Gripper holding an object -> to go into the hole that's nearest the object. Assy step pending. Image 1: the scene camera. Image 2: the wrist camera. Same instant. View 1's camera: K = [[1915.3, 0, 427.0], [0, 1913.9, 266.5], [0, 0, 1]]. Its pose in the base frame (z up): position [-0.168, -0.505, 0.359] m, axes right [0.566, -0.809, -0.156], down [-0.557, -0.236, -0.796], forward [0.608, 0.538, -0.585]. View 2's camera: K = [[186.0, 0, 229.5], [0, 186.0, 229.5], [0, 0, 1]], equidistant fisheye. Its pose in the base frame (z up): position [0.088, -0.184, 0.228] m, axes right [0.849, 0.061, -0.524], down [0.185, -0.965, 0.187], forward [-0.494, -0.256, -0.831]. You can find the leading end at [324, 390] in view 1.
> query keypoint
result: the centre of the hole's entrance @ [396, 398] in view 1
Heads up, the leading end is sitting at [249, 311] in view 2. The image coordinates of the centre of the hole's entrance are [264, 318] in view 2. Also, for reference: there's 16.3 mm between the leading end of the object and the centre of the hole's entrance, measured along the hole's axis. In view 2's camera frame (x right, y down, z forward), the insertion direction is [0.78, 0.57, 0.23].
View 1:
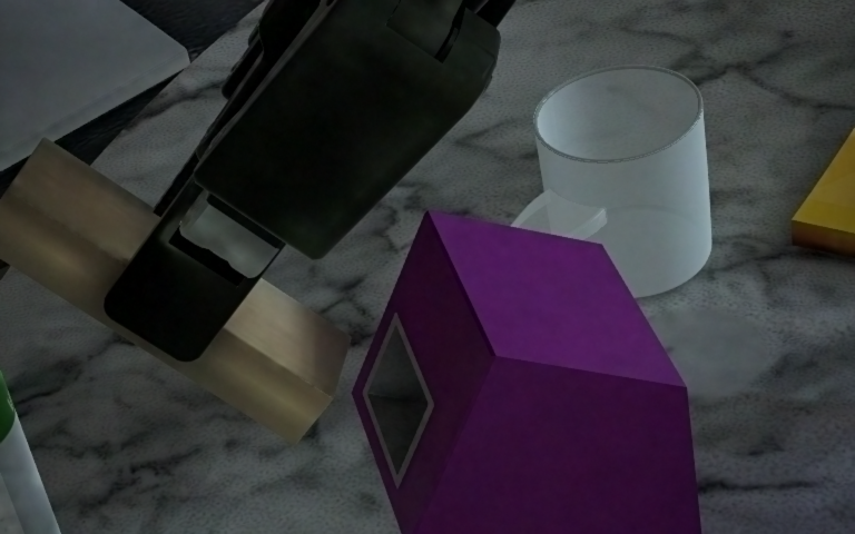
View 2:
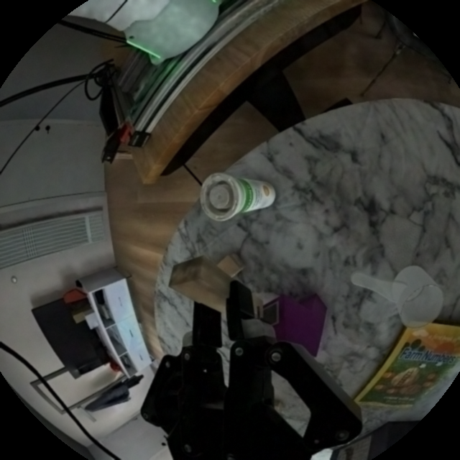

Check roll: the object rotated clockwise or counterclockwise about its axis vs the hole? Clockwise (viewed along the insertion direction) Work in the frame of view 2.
Clockwise
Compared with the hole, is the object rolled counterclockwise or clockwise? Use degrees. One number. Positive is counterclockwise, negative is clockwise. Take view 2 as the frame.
-5.1
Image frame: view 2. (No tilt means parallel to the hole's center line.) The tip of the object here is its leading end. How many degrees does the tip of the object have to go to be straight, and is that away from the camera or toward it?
25.2°, toward the camera
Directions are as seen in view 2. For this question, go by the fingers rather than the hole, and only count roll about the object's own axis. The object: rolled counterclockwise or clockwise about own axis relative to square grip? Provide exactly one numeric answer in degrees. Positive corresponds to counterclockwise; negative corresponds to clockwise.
-6.5
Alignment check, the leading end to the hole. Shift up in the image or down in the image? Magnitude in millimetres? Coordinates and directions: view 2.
Up, 0.3 mm
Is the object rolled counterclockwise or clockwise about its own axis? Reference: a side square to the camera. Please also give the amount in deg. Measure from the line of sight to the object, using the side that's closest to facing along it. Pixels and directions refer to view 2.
Counterclockwise, 34.5 degrees
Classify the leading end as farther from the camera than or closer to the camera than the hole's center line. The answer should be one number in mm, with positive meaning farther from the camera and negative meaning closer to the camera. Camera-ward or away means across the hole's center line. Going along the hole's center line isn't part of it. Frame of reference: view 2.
0.7
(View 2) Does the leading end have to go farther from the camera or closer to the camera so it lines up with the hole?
Closer
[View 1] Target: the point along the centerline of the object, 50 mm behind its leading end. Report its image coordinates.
[116, 257]
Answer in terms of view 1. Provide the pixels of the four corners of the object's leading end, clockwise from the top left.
[352, 336], [334, 398], [294, 446], [314, 382]
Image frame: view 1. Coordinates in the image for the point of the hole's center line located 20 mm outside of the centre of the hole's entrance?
[307, 385]
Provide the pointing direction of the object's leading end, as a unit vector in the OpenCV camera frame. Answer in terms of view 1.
[0.82, 0.54, 0.19]
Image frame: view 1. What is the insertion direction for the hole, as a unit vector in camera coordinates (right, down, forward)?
[0.91, 0.17, 0.39]
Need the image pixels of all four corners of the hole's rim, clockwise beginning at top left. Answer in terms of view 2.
[254, 314], [276, 303], [276, 322], [252, 332]
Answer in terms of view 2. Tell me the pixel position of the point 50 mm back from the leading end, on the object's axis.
[212, 289]
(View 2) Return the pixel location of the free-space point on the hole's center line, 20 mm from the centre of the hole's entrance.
[247, 309]
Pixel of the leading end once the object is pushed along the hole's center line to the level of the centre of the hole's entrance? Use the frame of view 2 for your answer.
[263, 318]
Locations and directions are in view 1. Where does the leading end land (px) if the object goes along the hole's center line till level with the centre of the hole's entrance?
[397, 401]
